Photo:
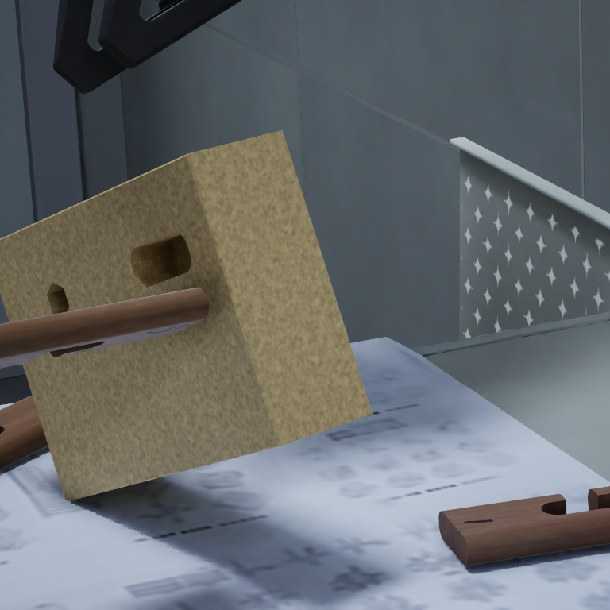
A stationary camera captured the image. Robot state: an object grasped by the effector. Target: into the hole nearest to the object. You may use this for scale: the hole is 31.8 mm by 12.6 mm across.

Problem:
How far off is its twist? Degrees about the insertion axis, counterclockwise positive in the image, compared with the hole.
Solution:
+3
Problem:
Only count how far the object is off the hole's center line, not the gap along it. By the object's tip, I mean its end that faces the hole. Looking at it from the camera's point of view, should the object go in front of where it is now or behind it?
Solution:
behind
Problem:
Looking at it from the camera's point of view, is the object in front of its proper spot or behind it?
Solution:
front
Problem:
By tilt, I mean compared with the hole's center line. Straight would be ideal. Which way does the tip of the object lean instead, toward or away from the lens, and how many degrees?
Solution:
Toward the lens, 3°
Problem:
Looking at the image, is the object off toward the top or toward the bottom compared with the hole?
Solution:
It's off toward the bottom of the image.
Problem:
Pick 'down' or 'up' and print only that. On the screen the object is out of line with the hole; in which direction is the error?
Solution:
down
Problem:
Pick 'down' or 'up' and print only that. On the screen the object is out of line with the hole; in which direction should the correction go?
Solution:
up
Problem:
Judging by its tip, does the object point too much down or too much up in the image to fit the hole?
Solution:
down
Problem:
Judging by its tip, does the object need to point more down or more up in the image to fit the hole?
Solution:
up
